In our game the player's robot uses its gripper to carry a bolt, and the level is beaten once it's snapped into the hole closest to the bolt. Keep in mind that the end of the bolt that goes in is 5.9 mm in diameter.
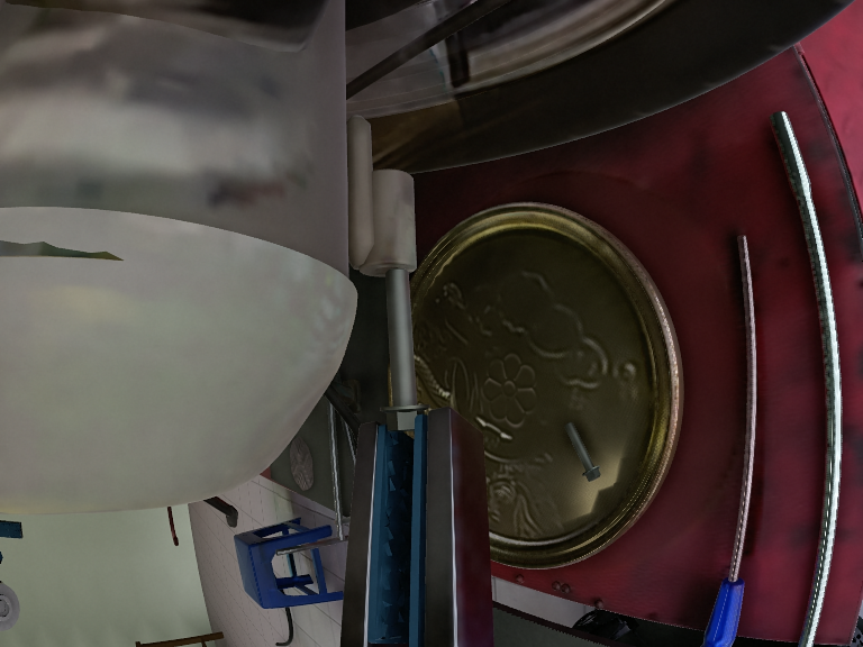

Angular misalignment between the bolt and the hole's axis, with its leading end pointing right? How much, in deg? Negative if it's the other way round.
-0.5

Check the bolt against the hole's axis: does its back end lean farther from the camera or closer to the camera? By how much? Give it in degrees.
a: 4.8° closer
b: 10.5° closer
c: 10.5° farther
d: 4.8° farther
a

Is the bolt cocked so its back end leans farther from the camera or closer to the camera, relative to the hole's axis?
closer

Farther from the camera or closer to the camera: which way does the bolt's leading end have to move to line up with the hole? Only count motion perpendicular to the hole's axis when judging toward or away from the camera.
farther

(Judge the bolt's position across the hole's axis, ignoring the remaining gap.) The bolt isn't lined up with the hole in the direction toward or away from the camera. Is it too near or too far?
Too near

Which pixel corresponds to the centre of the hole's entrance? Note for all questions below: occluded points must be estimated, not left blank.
(387, 270)

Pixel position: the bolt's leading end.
(396, 271)

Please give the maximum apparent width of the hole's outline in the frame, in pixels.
25 px

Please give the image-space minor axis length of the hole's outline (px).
6 px

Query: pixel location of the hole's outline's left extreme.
(375, 271)

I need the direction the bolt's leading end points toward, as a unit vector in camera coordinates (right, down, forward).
[-0.07, -0.98, 0.21]

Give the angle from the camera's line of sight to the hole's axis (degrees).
75.7°

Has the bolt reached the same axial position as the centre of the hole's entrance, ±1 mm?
yes

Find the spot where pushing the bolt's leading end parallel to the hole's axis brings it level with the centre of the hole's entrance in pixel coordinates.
(396, 267)
